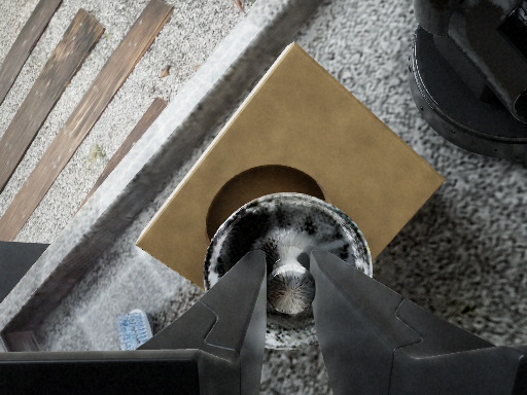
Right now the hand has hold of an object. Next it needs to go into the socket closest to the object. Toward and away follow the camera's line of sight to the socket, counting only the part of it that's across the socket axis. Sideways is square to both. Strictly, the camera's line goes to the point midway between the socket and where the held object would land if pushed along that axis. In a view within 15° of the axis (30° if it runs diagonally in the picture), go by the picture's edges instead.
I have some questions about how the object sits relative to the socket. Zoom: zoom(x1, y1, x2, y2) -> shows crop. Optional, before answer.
zoom(150, 60, 440, 350)
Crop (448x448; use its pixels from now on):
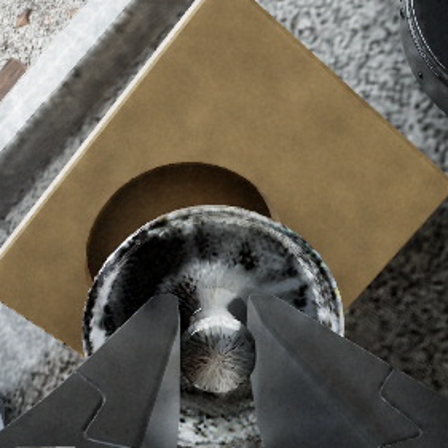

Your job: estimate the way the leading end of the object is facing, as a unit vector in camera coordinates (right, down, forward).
[-0.02, -0.25, 0.97]

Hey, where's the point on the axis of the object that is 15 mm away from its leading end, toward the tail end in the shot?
(217, 354)

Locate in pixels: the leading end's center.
(210, 316)

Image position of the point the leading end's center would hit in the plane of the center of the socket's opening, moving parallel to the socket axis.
(188, 262)

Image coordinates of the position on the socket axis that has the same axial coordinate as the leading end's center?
(208, 315)

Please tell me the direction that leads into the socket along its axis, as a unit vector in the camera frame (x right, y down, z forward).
[-0.11, -0.25, 0.96]

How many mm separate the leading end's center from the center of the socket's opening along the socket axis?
30.0 mm

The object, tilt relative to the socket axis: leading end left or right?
Right

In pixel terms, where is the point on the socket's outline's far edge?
(221, 347)

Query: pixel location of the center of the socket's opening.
(187, 262)

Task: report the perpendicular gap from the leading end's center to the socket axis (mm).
0.3 mm

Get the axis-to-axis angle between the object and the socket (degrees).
5 degrees
